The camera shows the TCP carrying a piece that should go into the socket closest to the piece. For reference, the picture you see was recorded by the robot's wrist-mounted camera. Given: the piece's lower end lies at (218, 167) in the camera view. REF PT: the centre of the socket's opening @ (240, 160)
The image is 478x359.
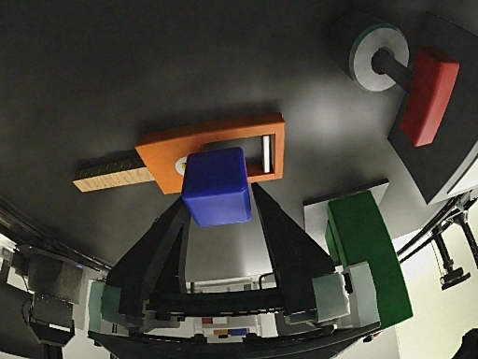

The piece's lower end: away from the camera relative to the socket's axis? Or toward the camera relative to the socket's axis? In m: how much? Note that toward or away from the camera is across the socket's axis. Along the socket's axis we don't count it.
away, 0.001 m
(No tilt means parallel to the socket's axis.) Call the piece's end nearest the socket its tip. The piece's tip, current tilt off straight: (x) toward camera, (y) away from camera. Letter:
y
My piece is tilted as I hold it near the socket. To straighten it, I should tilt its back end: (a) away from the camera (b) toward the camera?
a
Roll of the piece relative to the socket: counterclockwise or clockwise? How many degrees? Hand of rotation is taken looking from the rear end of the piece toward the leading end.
0 deg
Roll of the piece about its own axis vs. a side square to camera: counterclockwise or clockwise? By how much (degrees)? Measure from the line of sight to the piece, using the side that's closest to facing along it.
counterclockwise, 11 deg
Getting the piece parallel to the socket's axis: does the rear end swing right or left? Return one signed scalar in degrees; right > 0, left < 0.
1
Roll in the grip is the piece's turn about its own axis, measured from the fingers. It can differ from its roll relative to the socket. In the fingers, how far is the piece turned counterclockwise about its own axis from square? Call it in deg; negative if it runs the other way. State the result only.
-1
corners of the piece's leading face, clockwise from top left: (187, 152), (241, 144), (246, 180), (200, 186)
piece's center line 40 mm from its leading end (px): (218, 210)
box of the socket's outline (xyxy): [198, 133, 275, 182]
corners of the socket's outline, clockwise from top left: (198, 144), (275, 133), (274, 173), (211, 182)
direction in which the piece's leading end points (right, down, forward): [-0.06, -0.73, 0.68]
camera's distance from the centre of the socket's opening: 16.9 cm
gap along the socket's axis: 0.005 m
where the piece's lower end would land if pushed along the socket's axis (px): (218, 162)
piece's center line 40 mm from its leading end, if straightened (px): (220, 212)
